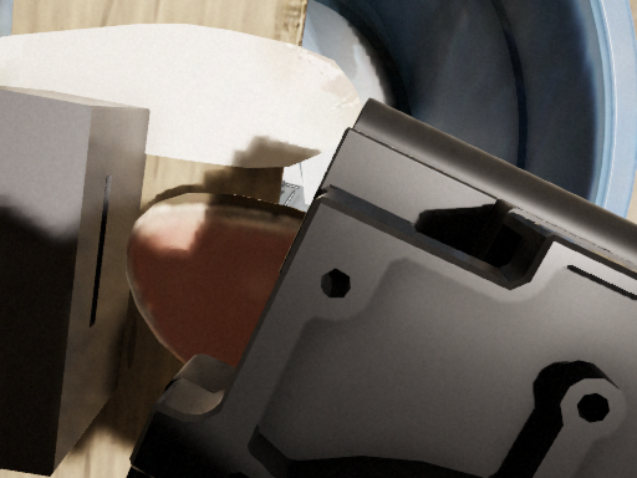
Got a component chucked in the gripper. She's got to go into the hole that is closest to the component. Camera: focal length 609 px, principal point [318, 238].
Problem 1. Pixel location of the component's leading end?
[133, 231]

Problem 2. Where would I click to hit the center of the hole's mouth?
[100, 252]

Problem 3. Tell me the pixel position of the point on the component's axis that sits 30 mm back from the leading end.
[229, 288]

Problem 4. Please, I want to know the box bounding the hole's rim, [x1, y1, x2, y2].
[89, 173, 112, 328]

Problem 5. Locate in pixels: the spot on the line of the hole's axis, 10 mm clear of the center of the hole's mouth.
[133, 258]

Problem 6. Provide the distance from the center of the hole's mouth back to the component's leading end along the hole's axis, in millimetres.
15.1 mm

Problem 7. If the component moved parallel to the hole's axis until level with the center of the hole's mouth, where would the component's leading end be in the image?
[75, 221]

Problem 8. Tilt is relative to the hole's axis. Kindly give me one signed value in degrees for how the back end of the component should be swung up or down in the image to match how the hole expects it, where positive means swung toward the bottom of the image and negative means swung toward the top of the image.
-19.6°

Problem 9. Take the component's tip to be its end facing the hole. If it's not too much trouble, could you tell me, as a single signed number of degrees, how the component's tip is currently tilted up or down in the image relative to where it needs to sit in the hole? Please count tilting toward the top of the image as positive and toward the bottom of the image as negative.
+19.6°

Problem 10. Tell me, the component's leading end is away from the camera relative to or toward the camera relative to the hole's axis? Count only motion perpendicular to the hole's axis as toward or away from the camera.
Toward

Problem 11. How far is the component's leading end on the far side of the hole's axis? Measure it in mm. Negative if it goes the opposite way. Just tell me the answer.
-25.3

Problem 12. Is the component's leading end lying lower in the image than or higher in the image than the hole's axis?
Higher

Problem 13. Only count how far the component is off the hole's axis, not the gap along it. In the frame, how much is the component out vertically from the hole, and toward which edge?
7.3 mm, toward the top edge

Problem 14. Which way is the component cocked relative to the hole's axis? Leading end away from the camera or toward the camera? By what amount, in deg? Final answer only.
Away, 8.3°

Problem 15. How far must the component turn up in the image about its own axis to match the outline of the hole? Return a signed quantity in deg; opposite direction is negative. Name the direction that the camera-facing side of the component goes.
-0.6
